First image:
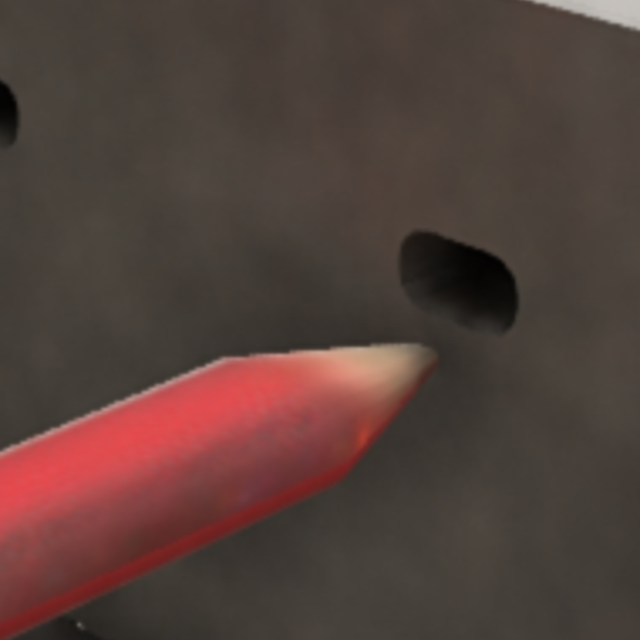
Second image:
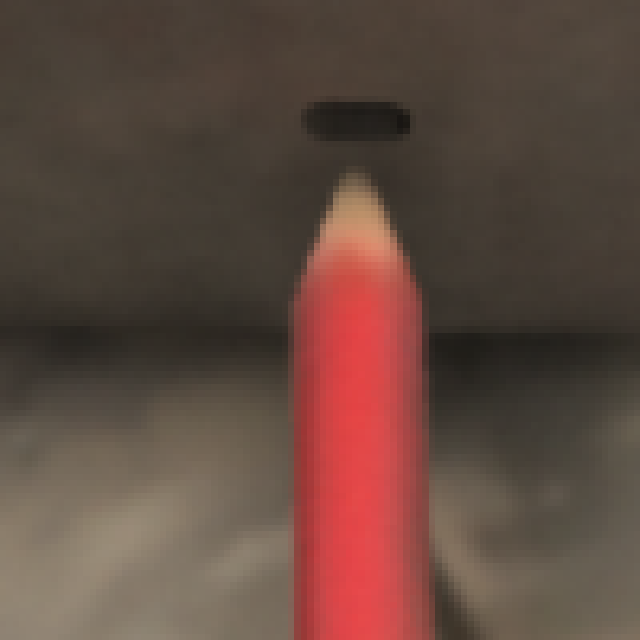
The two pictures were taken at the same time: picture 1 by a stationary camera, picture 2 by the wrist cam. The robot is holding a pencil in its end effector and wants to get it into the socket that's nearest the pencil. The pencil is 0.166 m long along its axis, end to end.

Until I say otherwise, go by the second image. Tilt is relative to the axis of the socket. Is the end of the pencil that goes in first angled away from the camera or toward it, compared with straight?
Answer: toward
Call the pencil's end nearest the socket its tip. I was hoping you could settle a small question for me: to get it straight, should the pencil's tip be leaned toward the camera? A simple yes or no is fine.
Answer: No
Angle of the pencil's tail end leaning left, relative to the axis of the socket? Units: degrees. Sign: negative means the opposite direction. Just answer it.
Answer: -1.4
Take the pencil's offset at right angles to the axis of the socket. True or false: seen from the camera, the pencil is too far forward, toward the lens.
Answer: False
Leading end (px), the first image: (424, 354)
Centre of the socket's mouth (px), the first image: (457, 283)
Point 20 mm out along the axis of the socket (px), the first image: (254, 354)
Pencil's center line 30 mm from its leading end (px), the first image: (114, 492)
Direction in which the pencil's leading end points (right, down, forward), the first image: [0.75, -0.21, 0.63]
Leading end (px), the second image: (355, 175)
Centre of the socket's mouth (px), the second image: (356, 121)
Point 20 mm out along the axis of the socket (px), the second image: (354, 296)
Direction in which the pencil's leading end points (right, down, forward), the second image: [-0.04, -0.96, 0.29]
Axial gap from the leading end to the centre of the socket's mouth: 3 mm
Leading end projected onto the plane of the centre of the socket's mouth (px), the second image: (356, 150)
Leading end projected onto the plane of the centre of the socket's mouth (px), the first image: (452, 344)
